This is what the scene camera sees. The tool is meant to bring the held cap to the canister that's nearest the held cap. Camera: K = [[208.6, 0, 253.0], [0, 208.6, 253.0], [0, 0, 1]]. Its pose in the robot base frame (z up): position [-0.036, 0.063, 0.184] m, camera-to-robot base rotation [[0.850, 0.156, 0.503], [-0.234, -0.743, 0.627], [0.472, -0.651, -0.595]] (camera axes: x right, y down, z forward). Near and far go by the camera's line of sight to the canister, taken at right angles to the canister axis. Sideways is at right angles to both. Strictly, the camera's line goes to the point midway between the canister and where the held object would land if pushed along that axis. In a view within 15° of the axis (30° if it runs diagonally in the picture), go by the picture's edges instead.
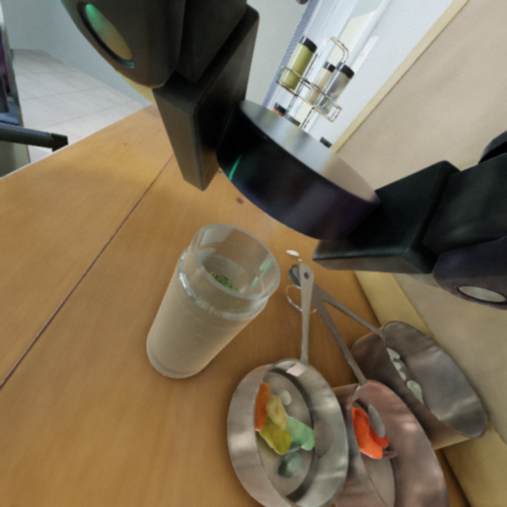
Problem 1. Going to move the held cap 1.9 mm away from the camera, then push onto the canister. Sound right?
Yes. It's already straight, so go ahead.
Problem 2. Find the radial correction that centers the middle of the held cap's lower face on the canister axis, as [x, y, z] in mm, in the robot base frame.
[1.2, 1.5, 0.0]
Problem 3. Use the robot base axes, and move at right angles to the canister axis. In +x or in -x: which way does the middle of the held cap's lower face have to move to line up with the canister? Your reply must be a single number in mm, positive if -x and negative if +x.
-1.2
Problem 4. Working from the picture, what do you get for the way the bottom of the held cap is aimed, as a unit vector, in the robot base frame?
[0.01, 0.01, -1.00]
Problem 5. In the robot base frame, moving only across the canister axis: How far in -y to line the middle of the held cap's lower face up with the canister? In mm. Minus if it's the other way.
-1.5
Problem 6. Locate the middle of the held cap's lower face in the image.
[286, 186]
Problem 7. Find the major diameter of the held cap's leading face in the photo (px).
156
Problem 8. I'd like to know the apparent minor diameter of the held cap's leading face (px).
53
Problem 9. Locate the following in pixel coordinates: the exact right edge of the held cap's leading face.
[346, 229]
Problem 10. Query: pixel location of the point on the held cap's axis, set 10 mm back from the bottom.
[307, 155]
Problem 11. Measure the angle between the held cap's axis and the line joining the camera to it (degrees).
72
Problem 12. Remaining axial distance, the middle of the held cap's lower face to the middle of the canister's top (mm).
33.6 mm
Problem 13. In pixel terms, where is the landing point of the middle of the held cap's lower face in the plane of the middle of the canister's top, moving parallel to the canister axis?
[237, 259]
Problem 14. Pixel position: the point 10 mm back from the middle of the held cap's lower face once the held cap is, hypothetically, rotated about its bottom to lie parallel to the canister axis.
[307, 155]
